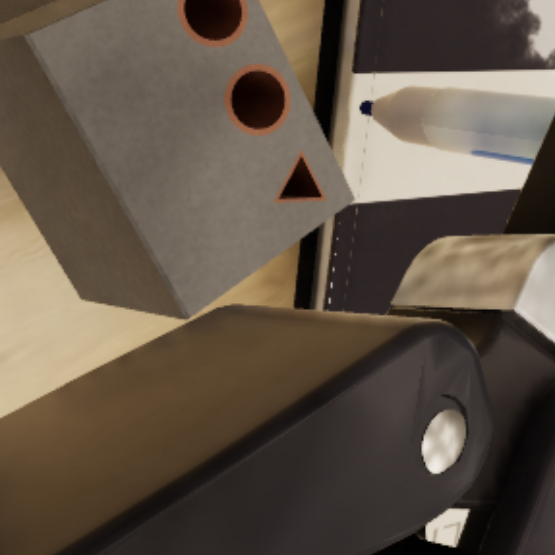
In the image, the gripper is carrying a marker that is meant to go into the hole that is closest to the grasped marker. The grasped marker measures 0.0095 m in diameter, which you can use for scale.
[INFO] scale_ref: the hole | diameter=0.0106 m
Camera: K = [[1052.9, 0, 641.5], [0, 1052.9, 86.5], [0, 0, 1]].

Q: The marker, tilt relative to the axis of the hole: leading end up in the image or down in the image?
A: up
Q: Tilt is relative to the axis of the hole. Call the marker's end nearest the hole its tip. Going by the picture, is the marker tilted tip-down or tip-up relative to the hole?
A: tip-up
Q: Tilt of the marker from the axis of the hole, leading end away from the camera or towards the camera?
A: away
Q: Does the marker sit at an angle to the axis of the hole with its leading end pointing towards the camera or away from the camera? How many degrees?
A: 2° away
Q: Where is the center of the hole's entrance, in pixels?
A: x=258, y=99
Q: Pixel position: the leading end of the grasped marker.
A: x=363, y=107
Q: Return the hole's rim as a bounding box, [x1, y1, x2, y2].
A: [231, 70, 285, 129]
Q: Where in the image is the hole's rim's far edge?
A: x=285, y=98
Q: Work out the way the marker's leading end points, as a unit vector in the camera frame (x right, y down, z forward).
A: [-0.75, -0.06, 0.66]
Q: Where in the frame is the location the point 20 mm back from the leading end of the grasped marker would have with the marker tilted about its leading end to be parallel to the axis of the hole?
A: x=443, y=102
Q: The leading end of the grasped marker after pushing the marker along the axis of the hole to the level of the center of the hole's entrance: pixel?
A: x=259, y=113
